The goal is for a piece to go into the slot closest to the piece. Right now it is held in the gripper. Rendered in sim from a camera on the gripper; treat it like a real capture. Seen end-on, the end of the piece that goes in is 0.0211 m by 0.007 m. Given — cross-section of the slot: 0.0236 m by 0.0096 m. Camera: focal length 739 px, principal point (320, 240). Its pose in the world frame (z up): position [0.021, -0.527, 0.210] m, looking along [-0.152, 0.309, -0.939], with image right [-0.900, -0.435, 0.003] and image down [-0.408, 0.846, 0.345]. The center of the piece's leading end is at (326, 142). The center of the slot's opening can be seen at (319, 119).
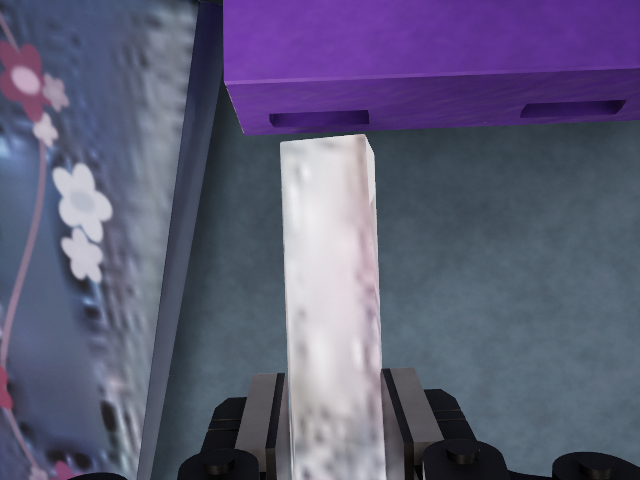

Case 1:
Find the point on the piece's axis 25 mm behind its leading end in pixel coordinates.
(329, 248)
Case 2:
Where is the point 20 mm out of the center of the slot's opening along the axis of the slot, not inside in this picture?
(322, 202)
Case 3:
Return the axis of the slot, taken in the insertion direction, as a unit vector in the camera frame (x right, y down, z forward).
[-0.03, -0.98, 0.18]
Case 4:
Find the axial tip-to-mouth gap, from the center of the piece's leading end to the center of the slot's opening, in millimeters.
6.0 mm
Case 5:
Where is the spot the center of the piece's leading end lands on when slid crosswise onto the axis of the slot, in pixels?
(320, 143)
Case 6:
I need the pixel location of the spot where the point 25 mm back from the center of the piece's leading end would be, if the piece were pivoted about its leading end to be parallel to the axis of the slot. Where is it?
(329, 248)
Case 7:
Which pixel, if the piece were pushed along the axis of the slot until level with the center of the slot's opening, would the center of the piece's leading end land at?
(325, 117)
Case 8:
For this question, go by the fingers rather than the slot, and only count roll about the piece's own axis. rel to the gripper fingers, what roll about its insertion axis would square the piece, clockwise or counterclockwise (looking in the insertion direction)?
clockwise
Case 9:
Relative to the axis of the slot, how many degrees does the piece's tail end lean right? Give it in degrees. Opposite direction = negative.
0
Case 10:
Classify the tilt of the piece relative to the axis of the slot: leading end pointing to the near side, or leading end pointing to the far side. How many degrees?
Far side, 1°
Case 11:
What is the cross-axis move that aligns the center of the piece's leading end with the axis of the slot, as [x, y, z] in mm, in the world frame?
[0.9, 1.0, -0.8]
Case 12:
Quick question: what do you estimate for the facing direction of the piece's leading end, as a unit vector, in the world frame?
[0.40, -0.75, -0.53]
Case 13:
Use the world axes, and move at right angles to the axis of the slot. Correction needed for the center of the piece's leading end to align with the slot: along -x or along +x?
+x
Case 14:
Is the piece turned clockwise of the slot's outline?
No.
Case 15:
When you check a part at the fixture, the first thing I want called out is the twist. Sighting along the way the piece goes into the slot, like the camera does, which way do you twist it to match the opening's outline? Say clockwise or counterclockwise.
clockwise
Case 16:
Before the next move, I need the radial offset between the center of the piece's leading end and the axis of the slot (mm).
1.6 mm
